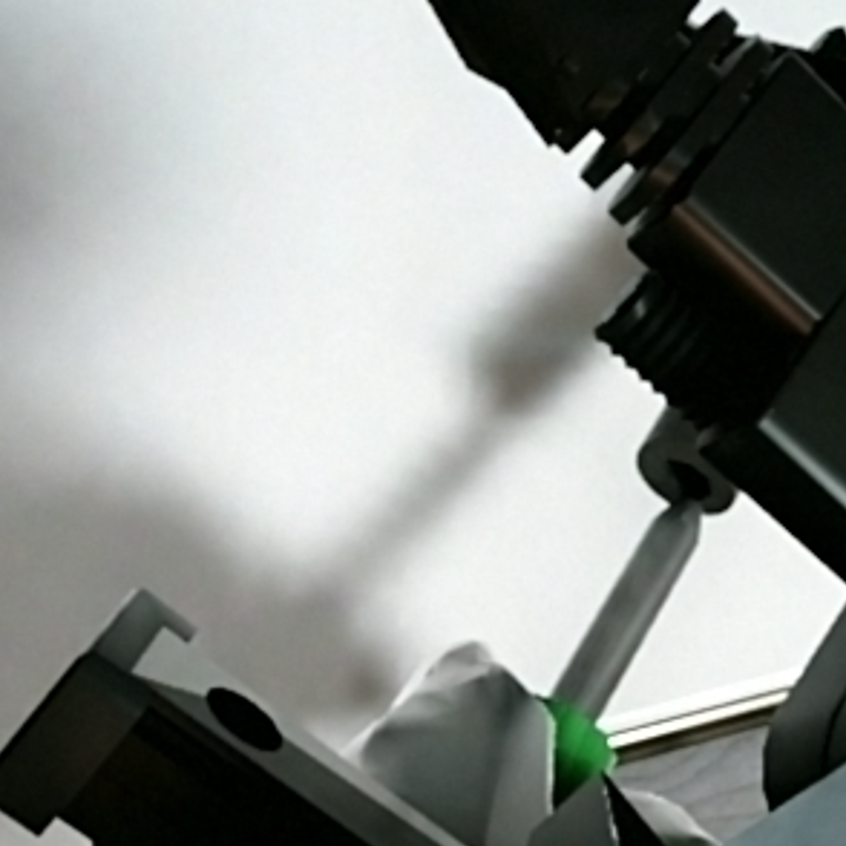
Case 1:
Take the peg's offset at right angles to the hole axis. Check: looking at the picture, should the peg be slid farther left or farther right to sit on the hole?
Farther left
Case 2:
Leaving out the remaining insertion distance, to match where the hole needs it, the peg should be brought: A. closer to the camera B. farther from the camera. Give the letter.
A
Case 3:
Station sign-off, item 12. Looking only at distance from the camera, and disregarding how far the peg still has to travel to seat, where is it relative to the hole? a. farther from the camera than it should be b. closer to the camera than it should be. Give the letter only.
a
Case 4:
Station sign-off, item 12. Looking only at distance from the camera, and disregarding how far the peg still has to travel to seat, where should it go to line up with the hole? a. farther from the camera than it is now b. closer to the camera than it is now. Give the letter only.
b
